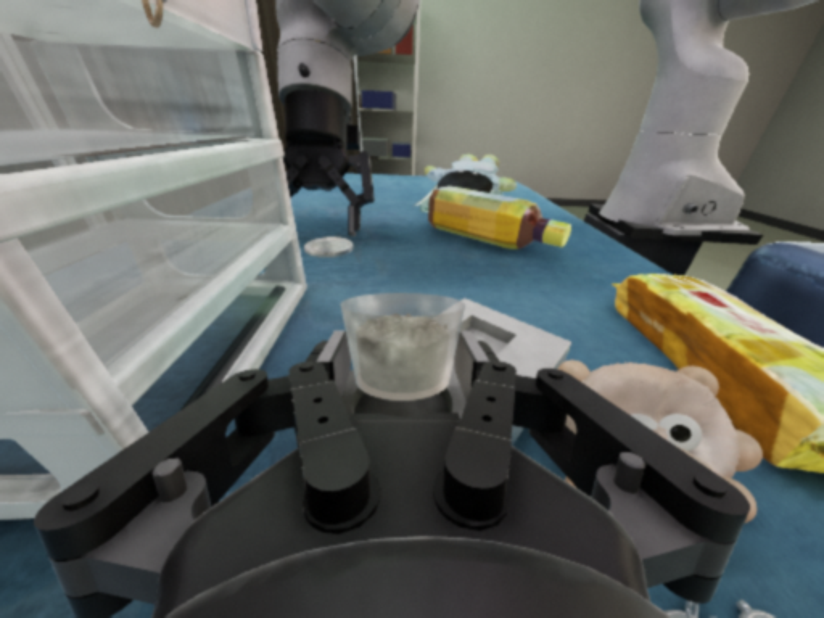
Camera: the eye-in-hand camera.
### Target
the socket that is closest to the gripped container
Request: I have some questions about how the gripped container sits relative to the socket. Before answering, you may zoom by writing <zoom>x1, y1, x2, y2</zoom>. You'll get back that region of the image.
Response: <zoom>330, 250, 570, 490</zoom>
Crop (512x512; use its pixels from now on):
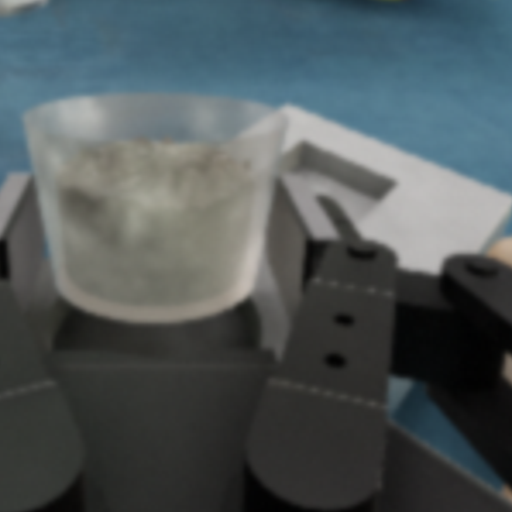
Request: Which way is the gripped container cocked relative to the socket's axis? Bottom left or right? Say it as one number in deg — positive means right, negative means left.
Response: 1
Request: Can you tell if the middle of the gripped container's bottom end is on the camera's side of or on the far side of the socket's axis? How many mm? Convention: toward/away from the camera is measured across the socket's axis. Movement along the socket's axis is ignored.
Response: Far side, 6.2 mm
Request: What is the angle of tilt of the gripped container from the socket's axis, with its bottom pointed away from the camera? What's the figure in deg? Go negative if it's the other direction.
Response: -20
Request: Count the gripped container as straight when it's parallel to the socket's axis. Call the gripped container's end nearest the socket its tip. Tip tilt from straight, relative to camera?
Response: 20° toward the camera.
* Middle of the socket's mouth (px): [155, 322]
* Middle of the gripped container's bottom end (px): [155, 278]
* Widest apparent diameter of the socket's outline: 215 px
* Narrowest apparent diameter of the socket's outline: 167 px
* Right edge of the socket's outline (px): [261, 324]
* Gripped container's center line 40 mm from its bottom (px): [156, 114]
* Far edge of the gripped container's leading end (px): [157, 241]
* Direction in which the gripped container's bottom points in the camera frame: [-0.01, 0.98, 0.21]
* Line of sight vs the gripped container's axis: 65°
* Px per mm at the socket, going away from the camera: 3.2
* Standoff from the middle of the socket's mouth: 8.3 mm
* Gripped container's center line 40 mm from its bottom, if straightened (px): [159, 137]
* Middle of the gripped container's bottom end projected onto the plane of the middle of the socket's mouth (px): [154, 302]
